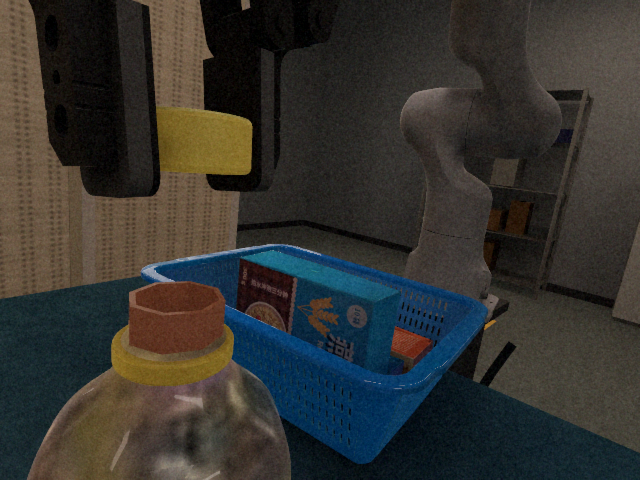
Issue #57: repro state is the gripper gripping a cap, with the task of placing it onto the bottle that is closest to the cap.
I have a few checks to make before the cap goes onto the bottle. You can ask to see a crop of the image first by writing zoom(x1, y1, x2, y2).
zoom(30, 0, 390, 360)
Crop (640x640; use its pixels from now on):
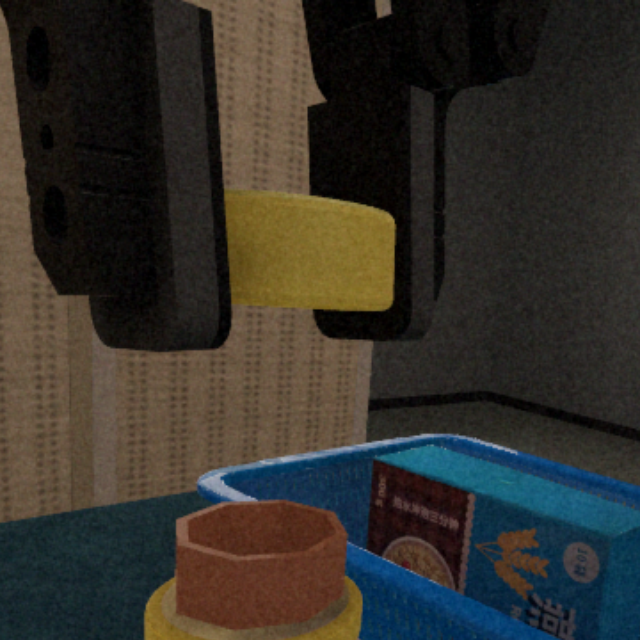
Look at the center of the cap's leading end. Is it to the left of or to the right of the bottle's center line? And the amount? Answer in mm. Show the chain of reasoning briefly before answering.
Leading end at (288, 304), bottle at (262, 526)
Gap along the axis ≈ 31.8 mm
Pushed straight on, it lands at (278, 514)
Its miss has a component of 15.0 px to the right
Scale that way ≈ 7.14 px/mm
Offset = 15.0 / 7.14 = 2.1 mm
Final answer: Right, 2.1 mm
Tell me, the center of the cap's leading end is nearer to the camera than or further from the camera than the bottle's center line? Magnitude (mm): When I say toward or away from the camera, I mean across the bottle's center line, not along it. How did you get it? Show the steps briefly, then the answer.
Leading end at (288, 304), bottle at (262, 526)
Gap along the axis ≈ 31.8 mm
Pushed straight on, it lands at (278, 514)
Its miss has a component of 11.9 px further from the camera
Scale that way ≈ 2.44 px/mm
Offset = 11.9 / 2.44 = 4.9 mm
Final answer: Further, 4.9 mm
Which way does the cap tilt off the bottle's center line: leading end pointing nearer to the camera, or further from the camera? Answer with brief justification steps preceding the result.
If it were straight, the cap would be seen about 86° from end-on
It's seen about 88° from end-on
Its upper end leans 88 - 86 = 2° further from the camera, so its leading end points nearer to the camera
Final answer: Nearer
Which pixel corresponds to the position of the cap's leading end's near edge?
(289, 308)
